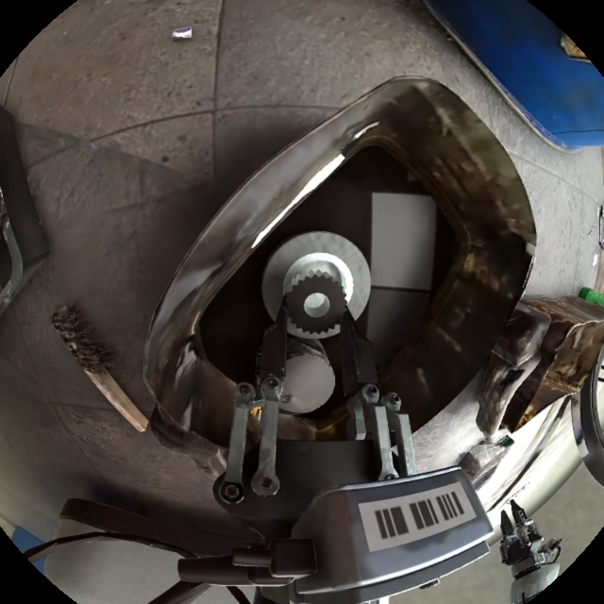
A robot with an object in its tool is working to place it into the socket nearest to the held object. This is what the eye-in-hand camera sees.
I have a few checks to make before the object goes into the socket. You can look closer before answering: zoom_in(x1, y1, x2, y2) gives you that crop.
zoom_in(210, 190, 370, 350)
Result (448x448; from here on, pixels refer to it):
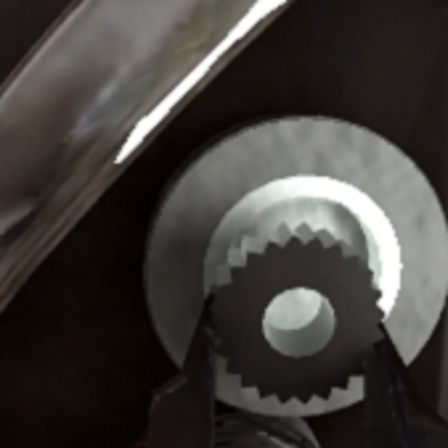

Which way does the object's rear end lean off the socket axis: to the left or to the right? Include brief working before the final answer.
Leading end at (289, 299)
20 mm back along its center line: (299, 322)
If it were straight, that would be at (306, 326)
The difference has a component of 7.8 px to the left
At about 4.47 px/mm, that's 7.8 / 4.47 = 1.7 mm
Its rear end leans asin(1.7 / 20) = 5° that way, so its leading end points to the right
=> left

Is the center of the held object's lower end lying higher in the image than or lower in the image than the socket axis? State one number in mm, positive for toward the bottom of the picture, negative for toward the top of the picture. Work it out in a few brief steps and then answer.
Leading end at (289, 299), socket at (304, 275)
Gap along the axis ≈ 15.9 mm
Pushed straight in, it lands at (278, 281)
Its miss has a component of 4.6 px toward the bottom of the picture
Scale that way ≈ 3.59 px/mm
Offset = 4.6 / 3.59 = 1.3 mm
=> 1.3
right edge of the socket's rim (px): (382, 272)
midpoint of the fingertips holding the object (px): (292, 309)
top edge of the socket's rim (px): (306, 195)
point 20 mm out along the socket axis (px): (321, 298)
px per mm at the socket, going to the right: 3.7
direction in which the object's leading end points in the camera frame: [-0.06, -0.27, 0.96]
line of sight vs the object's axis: 16°
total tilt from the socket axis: 6°
